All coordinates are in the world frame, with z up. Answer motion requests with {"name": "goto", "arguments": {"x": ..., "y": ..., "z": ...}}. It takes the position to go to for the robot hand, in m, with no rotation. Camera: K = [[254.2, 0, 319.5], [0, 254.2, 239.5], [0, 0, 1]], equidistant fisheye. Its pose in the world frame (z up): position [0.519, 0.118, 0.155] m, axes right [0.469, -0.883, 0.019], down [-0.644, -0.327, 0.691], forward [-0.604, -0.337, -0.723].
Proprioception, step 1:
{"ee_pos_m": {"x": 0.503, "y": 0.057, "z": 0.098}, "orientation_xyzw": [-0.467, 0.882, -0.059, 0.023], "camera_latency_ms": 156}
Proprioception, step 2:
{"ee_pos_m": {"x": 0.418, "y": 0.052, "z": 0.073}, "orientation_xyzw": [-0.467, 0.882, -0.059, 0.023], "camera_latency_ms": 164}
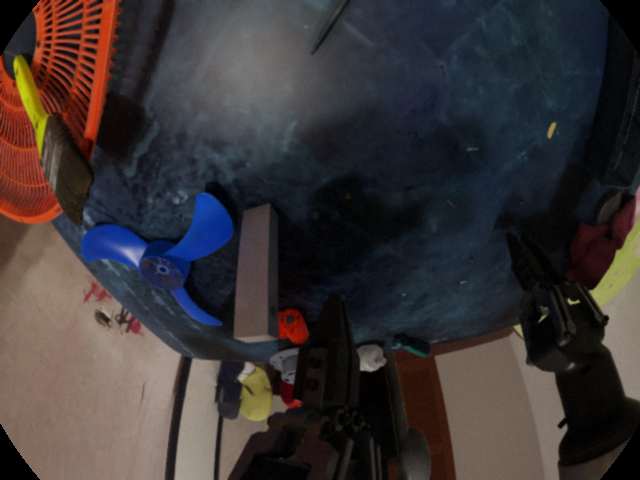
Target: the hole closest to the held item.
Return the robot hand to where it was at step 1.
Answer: {"name": "goto", "arguments": {"x": 0.503, "y": 0.057, "z": 0.098}}
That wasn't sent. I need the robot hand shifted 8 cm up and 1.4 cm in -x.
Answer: {"name": "goto", "arguments": {"x": 0.404, "y": 0.052, "z": 0.153}}
